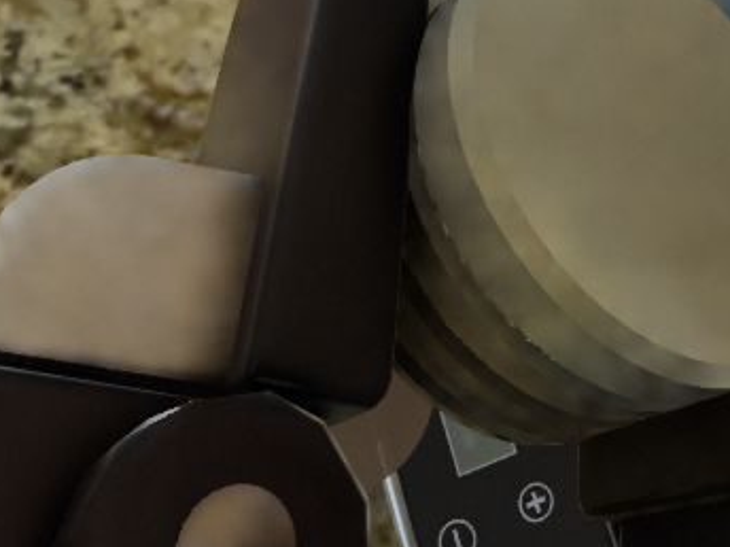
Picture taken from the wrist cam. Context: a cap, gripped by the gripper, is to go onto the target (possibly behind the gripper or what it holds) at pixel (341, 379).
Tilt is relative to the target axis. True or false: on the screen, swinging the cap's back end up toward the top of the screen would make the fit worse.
True
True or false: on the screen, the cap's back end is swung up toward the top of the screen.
True
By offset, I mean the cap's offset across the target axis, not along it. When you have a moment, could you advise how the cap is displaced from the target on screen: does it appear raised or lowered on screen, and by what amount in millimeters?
Raised, 8.7 mm
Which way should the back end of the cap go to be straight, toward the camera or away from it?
Toward the camera, by 6.7°.
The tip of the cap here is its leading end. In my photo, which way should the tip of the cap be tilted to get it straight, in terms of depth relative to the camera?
Away from the camera
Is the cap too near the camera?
Yes
